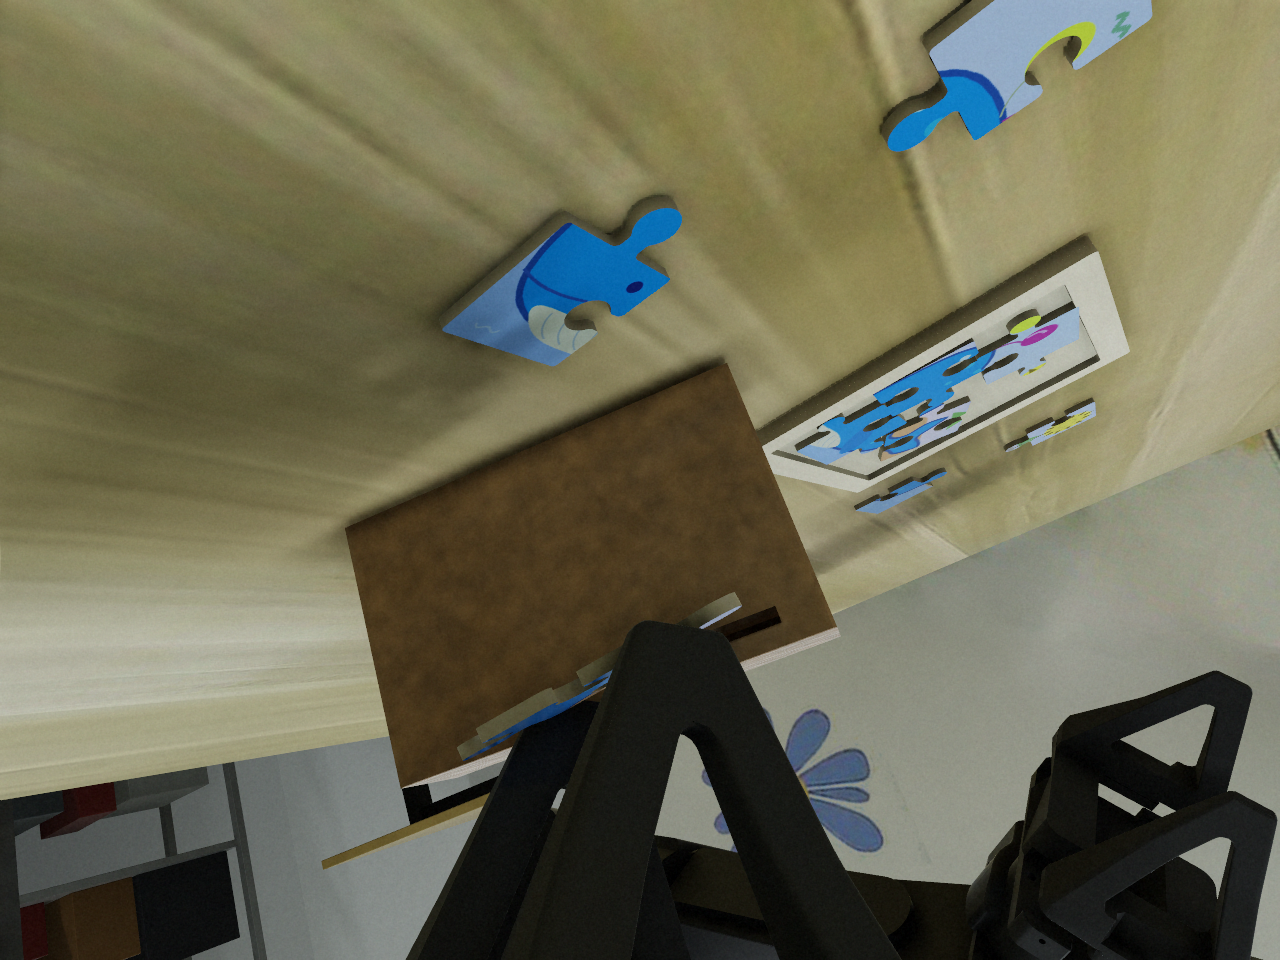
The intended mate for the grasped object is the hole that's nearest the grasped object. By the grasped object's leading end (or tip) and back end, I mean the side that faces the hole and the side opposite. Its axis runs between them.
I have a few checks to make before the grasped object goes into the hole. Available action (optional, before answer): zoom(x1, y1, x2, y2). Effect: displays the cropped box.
zoom(430, 450, 890, 910)
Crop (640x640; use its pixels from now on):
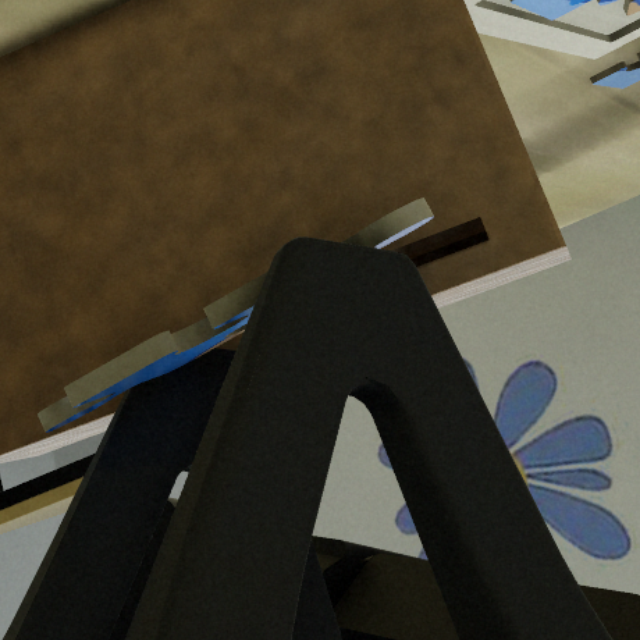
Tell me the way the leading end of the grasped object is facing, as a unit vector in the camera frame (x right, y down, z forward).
[0.27, 0.14, 0.95]
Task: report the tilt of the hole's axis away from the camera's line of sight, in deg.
14°
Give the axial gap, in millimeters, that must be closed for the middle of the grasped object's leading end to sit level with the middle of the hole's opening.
Can't tell exactly from nearly end-on: about 19 to 37 mm. A side view would help.
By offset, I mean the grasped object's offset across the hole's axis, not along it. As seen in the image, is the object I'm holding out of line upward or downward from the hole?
downward
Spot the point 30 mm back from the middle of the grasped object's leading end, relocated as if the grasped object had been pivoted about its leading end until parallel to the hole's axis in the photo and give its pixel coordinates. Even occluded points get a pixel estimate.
(187, 298)
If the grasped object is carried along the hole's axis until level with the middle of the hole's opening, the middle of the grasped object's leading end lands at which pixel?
(323, 313)
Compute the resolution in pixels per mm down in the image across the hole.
6.6
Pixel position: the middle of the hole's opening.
(320, 290)
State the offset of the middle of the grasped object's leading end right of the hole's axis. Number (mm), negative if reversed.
+0.5
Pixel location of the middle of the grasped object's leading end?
(268, 307)
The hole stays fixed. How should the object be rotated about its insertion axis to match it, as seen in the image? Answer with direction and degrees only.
clockwise 8 degrees
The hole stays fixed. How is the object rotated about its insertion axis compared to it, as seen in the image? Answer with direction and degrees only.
counterclockwise 8 degrees
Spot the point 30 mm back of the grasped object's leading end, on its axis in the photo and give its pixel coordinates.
(185, 331)
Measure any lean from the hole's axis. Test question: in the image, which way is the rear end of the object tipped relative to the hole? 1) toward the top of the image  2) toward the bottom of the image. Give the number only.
2
